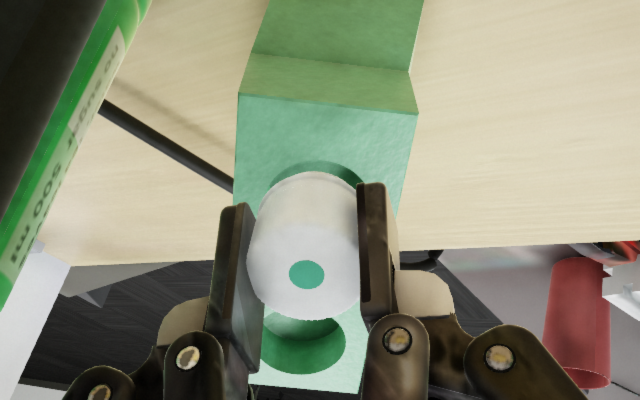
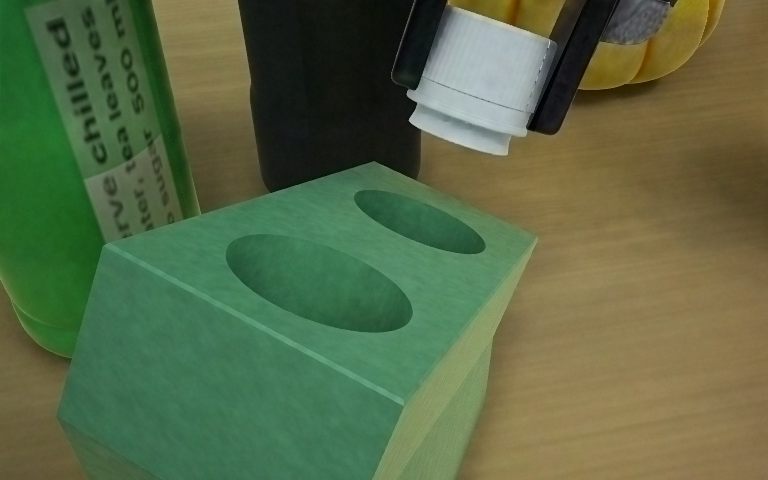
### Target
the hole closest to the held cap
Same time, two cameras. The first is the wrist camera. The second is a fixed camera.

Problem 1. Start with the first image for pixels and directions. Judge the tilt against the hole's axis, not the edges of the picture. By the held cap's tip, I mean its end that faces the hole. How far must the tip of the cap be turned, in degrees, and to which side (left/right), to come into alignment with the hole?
3 degrees, left

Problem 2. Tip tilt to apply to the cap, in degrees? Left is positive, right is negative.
+3°

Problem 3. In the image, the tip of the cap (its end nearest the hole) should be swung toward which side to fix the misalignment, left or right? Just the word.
left

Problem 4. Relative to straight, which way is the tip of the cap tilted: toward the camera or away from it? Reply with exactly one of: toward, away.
away

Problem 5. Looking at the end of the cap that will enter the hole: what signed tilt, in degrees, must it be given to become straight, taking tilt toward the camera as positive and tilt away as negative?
2°

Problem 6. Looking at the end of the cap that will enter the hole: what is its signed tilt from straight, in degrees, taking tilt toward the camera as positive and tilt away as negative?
-2°

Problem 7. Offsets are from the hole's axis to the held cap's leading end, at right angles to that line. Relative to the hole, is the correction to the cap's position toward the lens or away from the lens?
Away from the lens

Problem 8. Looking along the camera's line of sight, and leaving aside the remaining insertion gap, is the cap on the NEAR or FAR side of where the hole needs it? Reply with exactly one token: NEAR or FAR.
NEAR
